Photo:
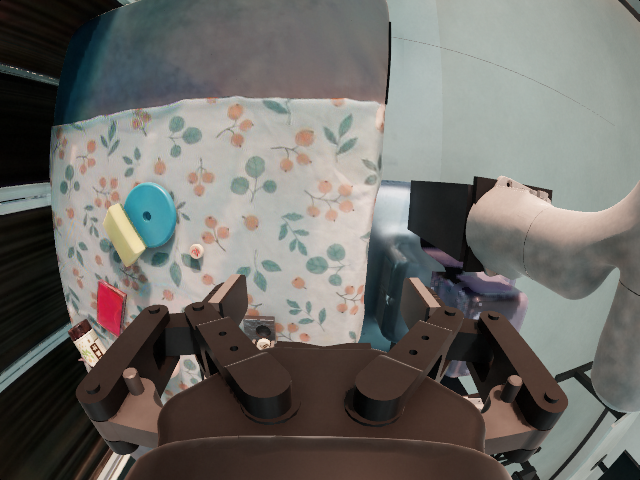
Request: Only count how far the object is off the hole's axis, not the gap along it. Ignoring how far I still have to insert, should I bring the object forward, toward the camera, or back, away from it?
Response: I should bring it forward.
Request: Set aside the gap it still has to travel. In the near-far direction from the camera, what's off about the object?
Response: It's too far from the camera.
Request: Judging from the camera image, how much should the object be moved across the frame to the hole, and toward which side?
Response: 8.6 mm toward the left
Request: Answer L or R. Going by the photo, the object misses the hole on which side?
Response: R
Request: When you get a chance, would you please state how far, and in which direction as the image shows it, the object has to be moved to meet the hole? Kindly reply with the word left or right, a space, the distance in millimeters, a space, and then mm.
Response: left 8.6 mm
